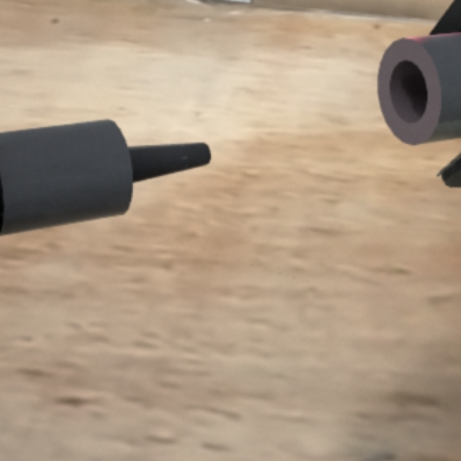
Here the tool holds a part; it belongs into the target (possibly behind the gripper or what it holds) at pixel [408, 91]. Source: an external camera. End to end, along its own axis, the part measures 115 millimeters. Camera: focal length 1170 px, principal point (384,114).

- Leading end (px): (207,153)
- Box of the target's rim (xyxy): [389, 60, 427, 123]
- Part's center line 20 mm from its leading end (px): (51,176)
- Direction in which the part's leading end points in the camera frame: [0.82, -0.12, 0.56]
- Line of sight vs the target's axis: 54.2°
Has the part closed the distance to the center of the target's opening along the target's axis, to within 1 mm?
No
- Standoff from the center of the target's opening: 32.6 mm
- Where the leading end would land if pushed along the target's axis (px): (414,123)
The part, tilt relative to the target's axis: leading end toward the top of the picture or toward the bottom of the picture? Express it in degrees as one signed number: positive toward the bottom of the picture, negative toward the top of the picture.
-0.2
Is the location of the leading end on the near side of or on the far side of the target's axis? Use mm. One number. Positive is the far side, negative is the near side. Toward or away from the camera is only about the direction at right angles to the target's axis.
-0.5
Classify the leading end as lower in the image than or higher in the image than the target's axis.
Lower
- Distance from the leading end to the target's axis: 4.6 mm
